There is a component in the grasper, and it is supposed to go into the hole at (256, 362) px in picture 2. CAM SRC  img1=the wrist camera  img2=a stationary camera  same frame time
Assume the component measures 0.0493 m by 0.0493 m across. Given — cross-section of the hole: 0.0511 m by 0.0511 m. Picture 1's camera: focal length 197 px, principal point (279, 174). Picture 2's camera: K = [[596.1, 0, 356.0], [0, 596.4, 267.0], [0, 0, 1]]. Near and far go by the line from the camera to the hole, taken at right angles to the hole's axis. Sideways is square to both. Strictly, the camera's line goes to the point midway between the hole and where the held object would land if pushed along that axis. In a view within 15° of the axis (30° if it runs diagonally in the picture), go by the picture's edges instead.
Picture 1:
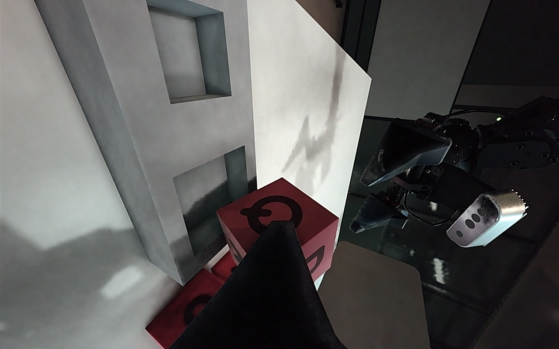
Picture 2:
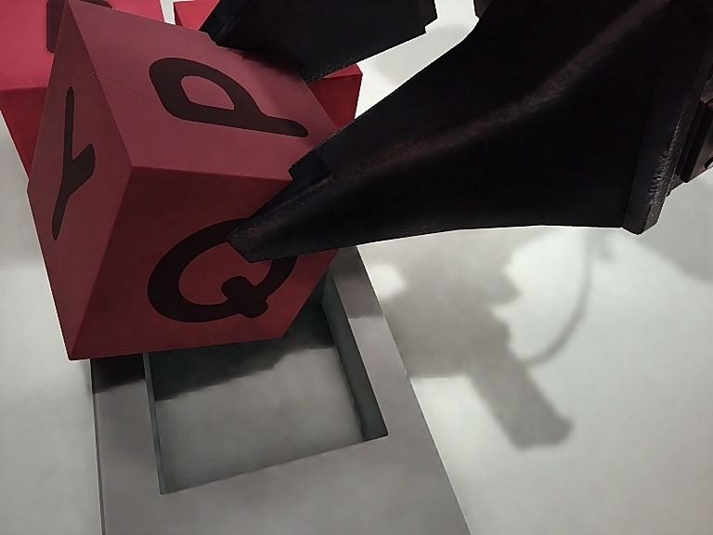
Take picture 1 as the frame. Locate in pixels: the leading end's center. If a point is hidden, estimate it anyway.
(256, 218)
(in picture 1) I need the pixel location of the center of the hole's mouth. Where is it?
(221, 197)
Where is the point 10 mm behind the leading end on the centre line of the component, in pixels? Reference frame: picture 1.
(264, 226)
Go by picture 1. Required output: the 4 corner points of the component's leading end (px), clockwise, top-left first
(215, 210), (282, 176), (285, 223), (232, 258)
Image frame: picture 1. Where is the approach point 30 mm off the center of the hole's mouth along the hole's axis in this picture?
(262, 213)
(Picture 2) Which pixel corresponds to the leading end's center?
(157, 266)
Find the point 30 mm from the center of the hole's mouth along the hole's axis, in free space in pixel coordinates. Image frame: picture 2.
(258, 292)
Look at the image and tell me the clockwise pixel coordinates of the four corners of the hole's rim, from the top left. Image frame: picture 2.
(135, 295), (328, 263), (389, 435), (160, 495)
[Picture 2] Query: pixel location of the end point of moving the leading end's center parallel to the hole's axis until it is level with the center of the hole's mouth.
(162, 292)
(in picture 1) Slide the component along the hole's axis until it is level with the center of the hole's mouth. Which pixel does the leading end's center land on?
(244, 213)
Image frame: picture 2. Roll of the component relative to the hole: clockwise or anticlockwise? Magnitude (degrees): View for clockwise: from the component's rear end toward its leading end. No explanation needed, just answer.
9 deg anticlockwise
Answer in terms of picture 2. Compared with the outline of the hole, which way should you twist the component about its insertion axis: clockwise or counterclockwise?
Twist it clockwise.
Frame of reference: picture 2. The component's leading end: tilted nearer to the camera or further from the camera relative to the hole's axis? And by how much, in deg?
7 deg nearer
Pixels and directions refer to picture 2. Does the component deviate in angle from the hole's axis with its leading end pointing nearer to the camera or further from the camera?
nearer
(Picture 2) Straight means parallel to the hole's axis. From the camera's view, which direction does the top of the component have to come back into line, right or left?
Left
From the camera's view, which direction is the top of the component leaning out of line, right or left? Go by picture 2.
Right
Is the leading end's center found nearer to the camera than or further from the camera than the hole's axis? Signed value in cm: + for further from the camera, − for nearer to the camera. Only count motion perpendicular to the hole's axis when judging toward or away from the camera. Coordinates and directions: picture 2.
+2.35
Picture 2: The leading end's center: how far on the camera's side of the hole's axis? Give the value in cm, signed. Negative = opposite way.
-2.35
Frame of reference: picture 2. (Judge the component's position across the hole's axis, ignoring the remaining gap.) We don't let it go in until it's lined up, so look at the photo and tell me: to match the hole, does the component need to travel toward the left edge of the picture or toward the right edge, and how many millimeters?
Toward the right edge, 20.8 mm
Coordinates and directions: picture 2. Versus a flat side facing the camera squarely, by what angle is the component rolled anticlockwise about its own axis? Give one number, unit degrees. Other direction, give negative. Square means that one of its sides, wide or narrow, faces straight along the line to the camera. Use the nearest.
+31
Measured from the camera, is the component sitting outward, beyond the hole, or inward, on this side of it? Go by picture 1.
Outward
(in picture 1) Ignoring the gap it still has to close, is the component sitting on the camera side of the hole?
No
